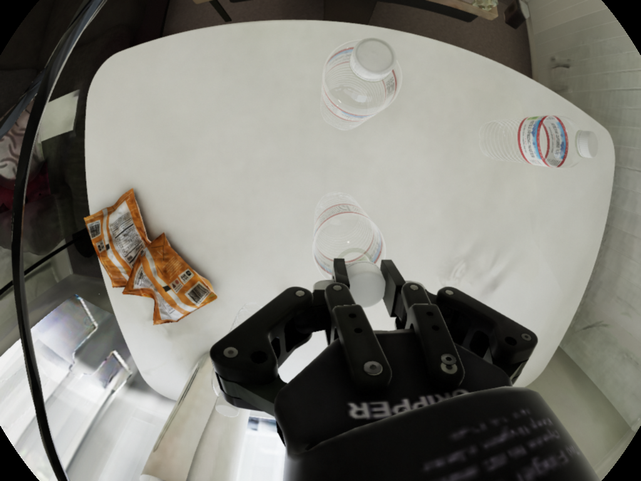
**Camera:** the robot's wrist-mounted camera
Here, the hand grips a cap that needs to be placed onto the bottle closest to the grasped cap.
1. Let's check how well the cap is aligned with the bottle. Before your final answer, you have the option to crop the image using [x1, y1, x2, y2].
[310, 200, 410, 300]
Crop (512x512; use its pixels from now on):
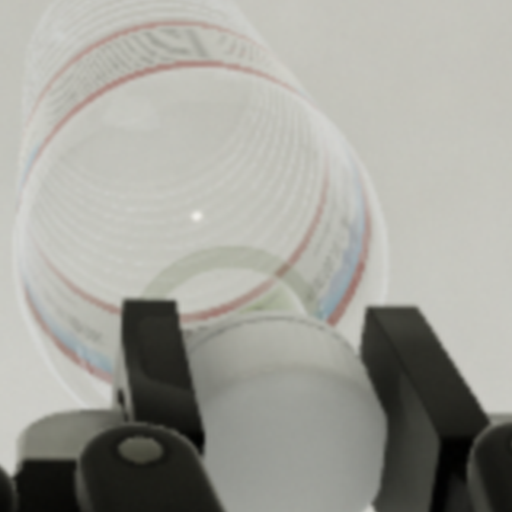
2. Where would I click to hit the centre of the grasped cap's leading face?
(263, 407)
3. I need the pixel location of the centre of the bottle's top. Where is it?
(227, 344)
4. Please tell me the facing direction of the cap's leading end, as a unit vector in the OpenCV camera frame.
[-0.01, -0.33, 0.95]
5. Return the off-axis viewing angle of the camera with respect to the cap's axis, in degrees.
29.4
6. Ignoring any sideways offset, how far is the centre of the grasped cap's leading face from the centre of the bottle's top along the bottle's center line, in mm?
21.5 mm
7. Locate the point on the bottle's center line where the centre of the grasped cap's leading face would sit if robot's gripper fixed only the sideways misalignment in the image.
(250, 413)
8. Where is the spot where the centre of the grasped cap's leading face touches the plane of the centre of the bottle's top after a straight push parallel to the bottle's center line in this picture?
(239, 339)
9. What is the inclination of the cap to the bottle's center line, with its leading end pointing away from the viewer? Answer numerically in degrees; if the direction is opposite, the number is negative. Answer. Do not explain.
-0.1
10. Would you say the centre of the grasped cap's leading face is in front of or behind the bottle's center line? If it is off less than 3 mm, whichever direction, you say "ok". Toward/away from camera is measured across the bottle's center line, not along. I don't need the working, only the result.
ok
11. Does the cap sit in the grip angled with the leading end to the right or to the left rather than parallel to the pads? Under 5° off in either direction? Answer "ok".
ok
